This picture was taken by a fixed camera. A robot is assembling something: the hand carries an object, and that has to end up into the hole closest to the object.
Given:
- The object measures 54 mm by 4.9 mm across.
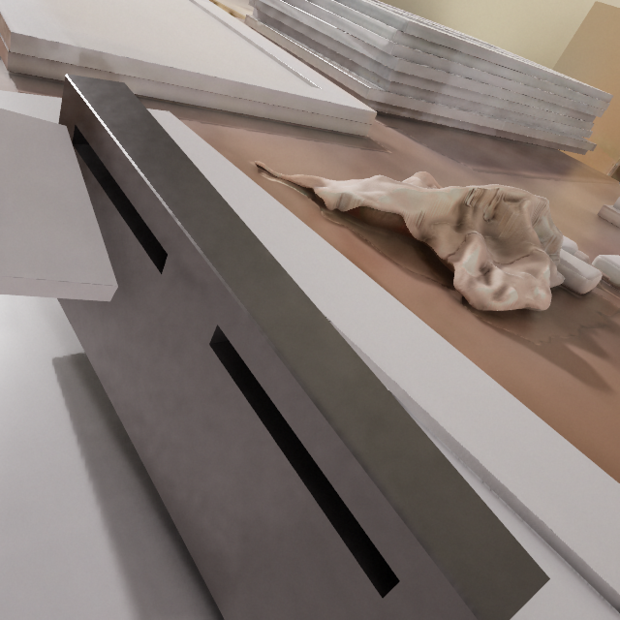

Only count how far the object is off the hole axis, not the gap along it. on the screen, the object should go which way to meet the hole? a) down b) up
b

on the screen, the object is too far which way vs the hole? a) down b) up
a

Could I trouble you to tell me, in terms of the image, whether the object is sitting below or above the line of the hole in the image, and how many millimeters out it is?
Below, 2.9 mm

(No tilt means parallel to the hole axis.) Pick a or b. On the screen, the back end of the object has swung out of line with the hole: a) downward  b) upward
b

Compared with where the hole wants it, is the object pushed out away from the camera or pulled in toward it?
Pulled in

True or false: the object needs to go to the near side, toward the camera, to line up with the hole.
False

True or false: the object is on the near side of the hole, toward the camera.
True

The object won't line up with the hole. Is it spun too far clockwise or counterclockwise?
It's spun 7.6° too far clockwise.

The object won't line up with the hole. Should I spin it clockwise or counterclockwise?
Spin it 7.6° counterclockwise.
